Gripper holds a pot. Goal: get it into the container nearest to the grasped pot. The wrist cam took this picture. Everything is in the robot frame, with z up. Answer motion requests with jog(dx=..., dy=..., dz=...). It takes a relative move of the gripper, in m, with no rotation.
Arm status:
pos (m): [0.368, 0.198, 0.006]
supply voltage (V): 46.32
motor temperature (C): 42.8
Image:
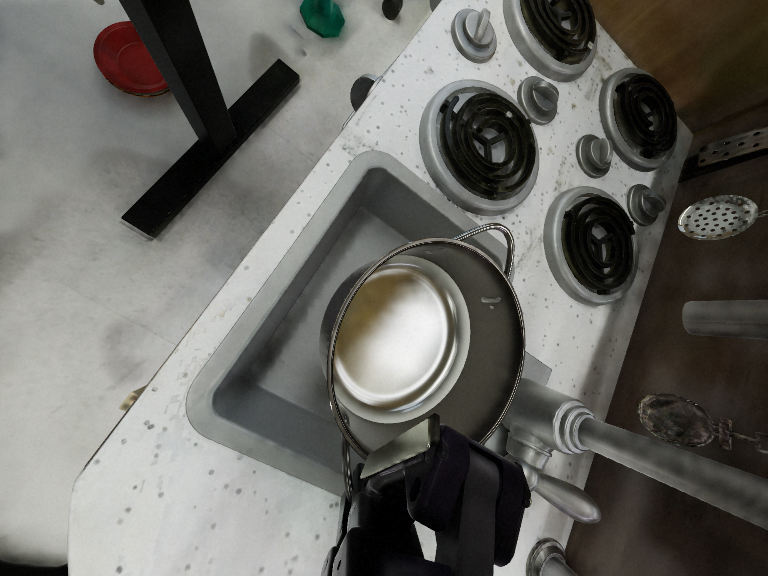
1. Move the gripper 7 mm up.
jog(dx=0.000, dy=0.000, dz=0.007)
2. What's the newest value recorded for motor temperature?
42.8 C
